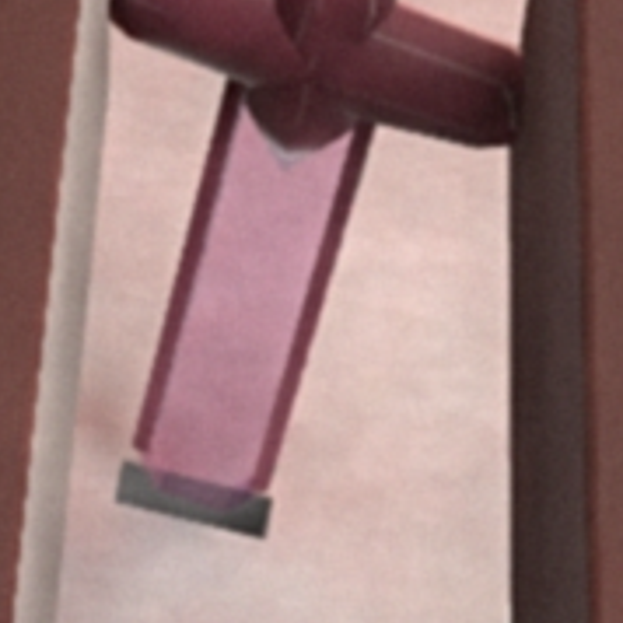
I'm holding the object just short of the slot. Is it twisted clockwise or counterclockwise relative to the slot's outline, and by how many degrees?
Clockwise, 7 degrees.
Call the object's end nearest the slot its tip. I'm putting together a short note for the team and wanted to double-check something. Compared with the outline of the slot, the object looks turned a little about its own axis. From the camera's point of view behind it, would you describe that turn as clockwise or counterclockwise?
Clockwise
